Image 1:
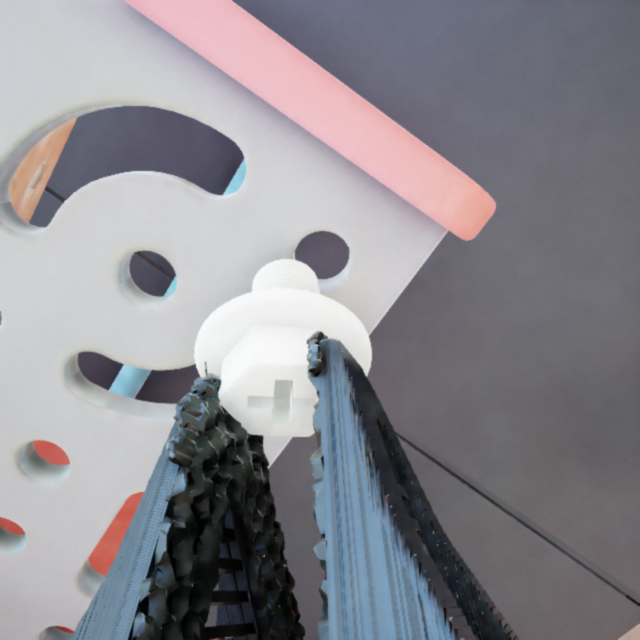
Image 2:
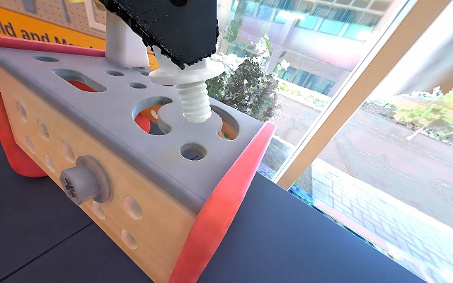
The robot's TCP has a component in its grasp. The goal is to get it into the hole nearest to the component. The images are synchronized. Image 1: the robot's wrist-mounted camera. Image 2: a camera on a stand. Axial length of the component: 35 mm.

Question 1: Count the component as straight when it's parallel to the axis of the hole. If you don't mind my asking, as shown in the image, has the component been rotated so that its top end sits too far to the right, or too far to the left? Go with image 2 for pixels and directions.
Its top end sits 22.1° too far to the left.
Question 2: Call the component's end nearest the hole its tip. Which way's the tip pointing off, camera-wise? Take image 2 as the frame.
Away from the camera.
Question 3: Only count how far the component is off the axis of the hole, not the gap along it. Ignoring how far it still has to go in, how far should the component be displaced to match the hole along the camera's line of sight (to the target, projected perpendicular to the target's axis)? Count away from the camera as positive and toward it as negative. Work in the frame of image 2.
-8.1 mm
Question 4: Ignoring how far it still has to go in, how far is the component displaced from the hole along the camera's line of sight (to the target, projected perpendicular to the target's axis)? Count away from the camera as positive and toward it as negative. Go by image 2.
+8.1 mm
